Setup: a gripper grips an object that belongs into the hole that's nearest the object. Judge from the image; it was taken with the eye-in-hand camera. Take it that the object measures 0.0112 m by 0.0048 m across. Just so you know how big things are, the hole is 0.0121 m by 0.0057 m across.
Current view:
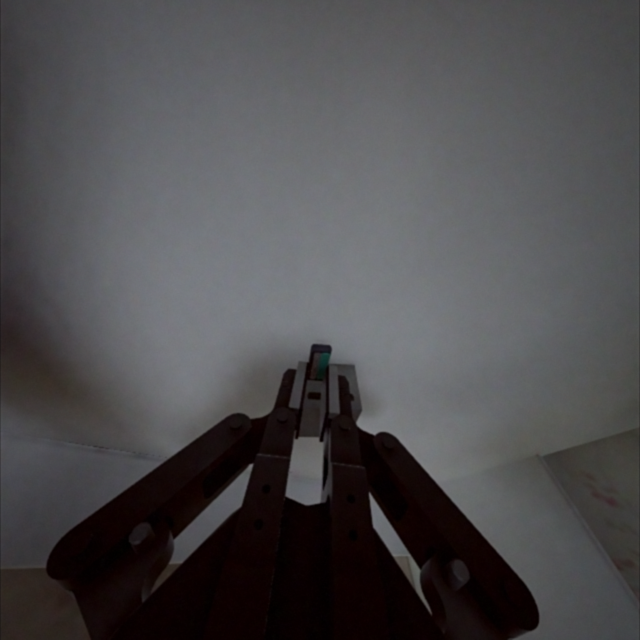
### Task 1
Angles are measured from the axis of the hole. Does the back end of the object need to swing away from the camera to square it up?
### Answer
Yes
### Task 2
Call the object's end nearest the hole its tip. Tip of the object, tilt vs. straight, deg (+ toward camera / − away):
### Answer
-11°
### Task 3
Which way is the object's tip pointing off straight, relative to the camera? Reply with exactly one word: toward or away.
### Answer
away
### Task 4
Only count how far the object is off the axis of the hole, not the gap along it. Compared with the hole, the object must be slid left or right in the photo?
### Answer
Right
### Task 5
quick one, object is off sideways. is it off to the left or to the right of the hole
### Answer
to the left
